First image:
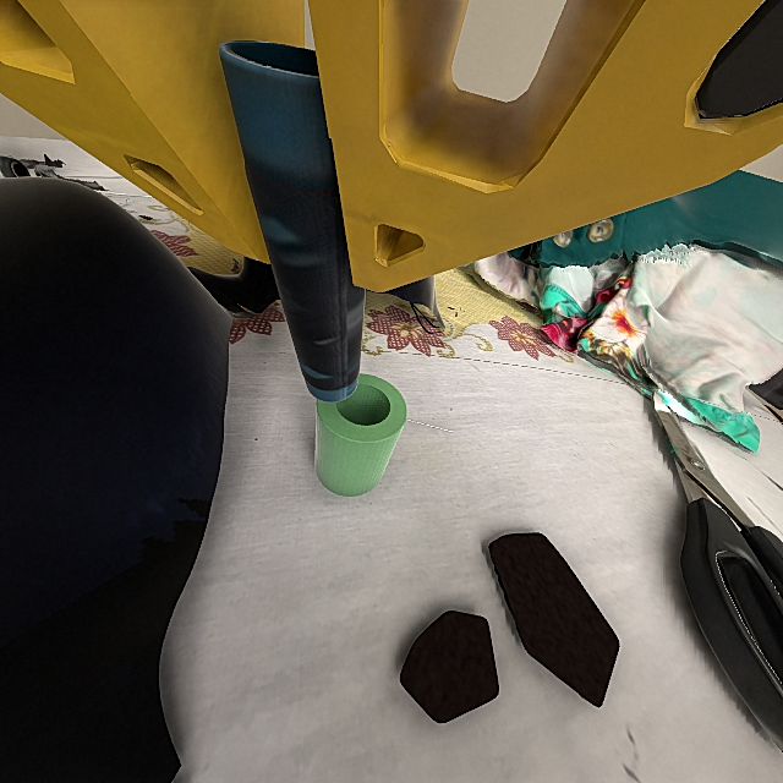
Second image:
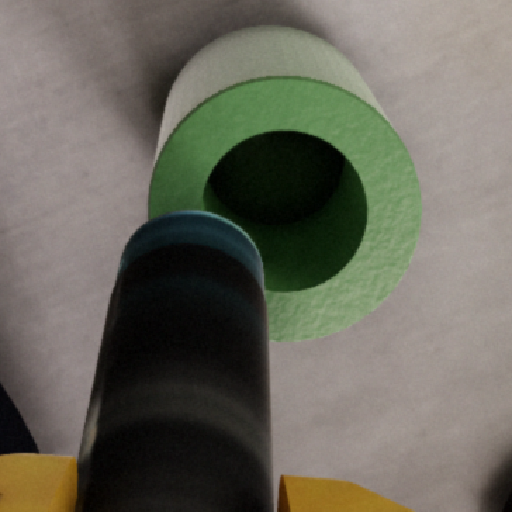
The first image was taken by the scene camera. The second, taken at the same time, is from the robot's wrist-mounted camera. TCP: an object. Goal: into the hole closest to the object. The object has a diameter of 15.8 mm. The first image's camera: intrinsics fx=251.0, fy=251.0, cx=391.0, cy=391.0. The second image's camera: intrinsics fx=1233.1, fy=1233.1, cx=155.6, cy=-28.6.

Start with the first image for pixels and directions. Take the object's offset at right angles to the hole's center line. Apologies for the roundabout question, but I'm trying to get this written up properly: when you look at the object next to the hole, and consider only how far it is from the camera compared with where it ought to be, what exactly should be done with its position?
Move it farther from the camera
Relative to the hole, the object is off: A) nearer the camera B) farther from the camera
A
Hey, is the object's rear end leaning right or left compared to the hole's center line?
Left
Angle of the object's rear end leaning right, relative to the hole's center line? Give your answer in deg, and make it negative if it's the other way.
-4.4
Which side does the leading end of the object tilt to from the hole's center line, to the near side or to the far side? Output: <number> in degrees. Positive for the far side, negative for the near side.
13.5
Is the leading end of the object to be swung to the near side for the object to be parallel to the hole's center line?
Yes
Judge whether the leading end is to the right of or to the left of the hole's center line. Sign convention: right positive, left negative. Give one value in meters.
-0.0105
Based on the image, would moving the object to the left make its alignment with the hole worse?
Yes
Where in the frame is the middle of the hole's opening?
[363, 403]
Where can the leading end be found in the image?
[332, 380]
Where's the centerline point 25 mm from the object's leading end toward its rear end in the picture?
[326, 314]
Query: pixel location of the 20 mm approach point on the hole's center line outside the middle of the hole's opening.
[374, 355]
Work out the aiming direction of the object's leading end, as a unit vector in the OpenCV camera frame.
[-0.14, 0.52, 0.84]
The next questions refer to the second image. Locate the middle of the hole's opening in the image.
[284, 211]
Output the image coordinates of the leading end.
[191, 272]
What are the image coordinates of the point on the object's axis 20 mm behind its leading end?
[180, 401]
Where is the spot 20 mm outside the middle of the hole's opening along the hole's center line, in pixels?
[295, 274]
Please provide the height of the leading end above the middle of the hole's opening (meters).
0.0095
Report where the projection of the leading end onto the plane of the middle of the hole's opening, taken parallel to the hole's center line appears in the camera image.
[193, 243]
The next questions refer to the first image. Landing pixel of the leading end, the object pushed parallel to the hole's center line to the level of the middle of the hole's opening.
[330, 402]
